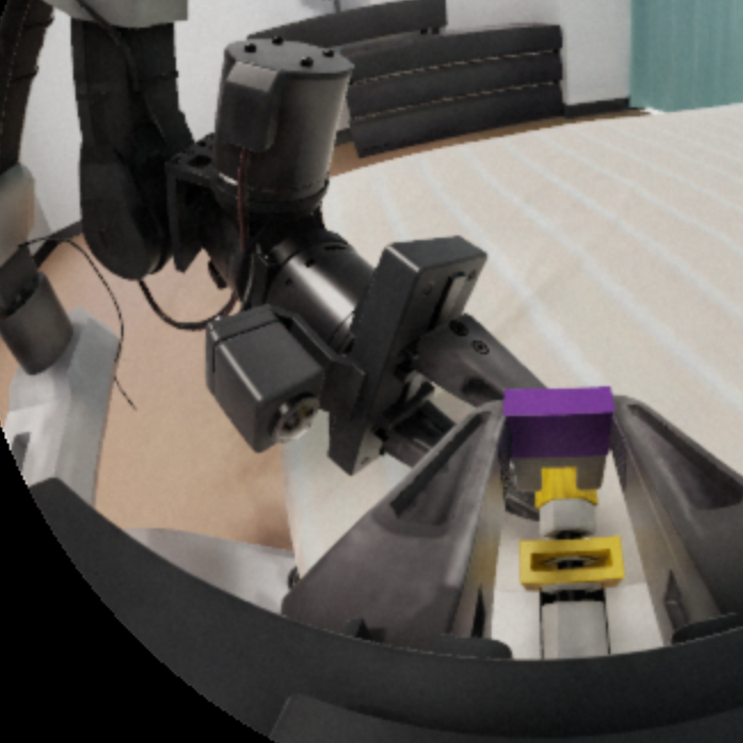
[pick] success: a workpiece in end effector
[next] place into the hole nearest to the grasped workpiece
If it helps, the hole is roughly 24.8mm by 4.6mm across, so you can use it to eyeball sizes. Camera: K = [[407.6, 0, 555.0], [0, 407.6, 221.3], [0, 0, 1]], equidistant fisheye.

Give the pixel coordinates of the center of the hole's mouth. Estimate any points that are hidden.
[571, 560]
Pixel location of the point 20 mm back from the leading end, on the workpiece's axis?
[559, 454]
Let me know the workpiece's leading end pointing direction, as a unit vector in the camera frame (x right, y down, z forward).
[0.01, 0.91, 0.42]
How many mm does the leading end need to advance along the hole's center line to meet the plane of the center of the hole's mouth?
Can't tell exactly when looking along the axis: about 16 to 32 mm. A look from the side would help.
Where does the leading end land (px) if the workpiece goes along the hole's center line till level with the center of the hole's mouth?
[560, 510]
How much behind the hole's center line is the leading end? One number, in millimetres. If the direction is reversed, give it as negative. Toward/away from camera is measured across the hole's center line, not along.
+18.6
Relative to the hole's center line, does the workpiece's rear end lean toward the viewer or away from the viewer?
away
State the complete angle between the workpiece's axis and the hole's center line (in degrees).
6
